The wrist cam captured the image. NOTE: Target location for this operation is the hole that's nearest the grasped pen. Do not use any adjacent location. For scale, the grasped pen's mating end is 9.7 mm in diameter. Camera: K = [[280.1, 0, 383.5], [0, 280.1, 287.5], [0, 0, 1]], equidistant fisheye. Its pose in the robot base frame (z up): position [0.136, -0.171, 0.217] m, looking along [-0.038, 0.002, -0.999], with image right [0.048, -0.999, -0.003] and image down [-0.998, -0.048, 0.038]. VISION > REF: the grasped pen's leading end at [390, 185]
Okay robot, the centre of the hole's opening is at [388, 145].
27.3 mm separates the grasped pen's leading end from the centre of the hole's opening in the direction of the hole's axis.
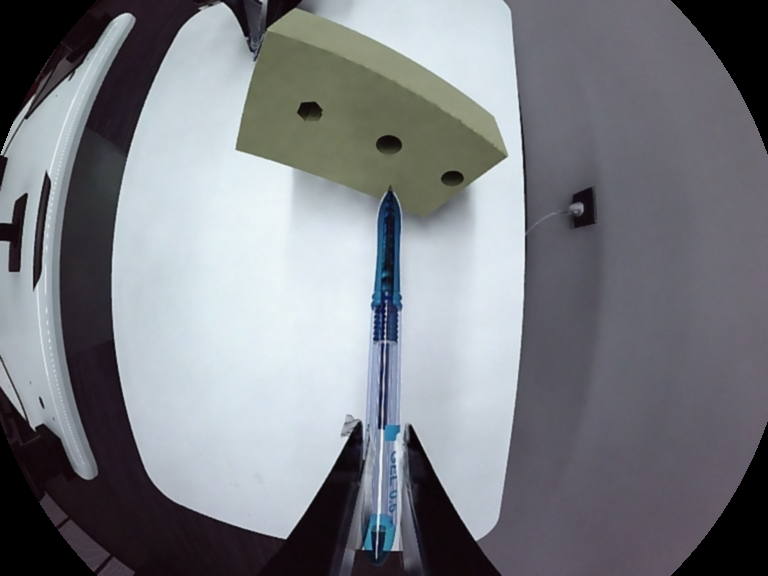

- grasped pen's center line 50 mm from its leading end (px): [387, 291]
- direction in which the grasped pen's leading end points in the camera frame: [0.03, -0.90, 0.43]
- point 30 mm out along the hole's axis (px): [386, 189]
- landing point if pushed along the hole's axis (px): [392, 145]
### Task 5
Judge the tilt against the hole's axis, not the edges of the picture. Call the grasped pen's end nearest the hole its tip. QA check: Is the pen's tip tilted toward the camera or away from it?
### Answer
The tip is tilted 4° away from the camera.
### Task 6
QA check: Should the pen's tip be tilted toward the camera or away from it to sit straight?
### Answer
The tip should be tilted 4° toward the camera.
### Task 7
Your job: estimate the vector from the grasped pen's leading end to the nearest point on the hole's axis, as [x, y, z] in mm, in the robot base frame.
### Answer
[0.1, 1.6, 0.2]
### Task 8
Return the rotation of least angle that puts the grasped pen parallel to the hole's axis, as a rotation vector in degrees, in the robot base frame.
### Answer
[0, -4, -1]
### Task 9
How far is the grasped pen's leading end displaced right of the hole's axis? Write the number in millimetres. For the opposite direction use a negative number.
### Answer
+1.6
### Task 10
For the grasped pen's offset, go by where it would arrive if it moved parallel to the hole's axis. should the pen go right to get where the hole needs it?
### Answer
no
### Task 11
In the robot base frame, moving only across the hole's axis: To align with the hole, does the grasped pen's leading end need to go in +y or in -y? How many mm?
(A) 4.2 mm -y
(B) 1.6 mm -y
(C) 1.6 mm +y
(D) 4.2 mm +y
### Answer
C
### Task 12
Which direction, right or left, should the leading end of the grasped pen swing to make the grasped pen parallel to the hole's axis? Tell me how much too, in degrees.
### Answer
right, 1 degree
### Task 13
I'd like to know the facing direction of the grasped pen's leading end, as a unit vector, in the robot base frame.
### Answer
[0.89, 0.01, -0.46]
